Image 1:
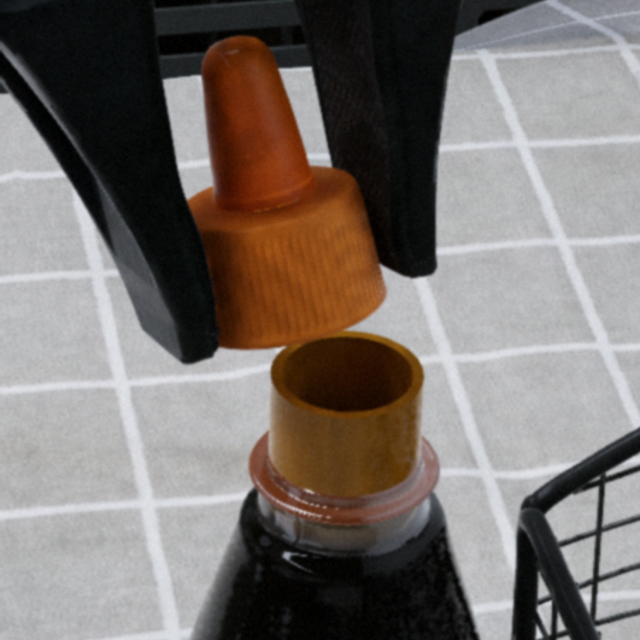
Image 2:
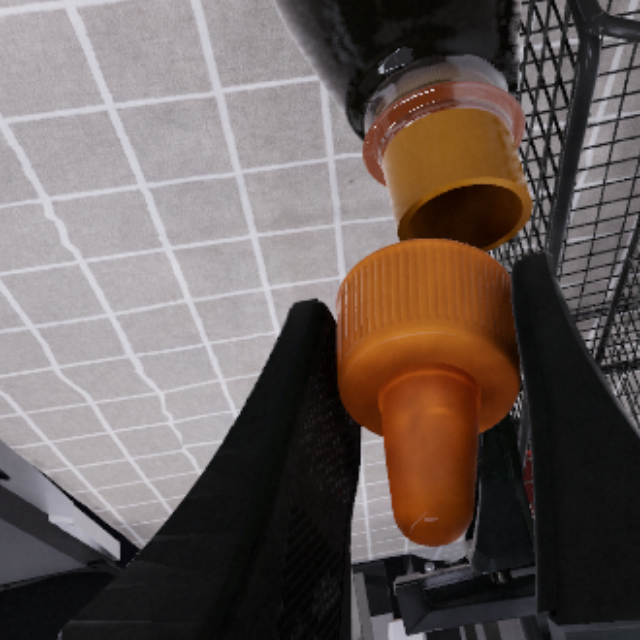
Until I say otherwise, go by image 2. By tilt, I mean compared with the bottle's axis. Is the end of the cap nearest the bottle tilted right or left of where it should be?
right

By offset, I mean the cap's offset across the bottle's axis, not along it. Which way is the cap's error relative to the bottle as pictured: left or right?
Left

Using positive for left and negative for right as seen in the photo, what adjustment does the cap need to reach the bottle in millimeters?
-10 mm

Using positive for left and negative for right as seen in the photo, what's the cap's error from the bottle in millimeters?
+10 mm

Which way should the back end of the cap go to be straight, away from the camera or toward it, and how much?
Away from the camera, 17 degrees.

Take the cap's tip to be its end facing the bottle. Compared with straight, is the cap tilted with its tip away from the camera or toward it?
It's tilted with its tip away from the camera.
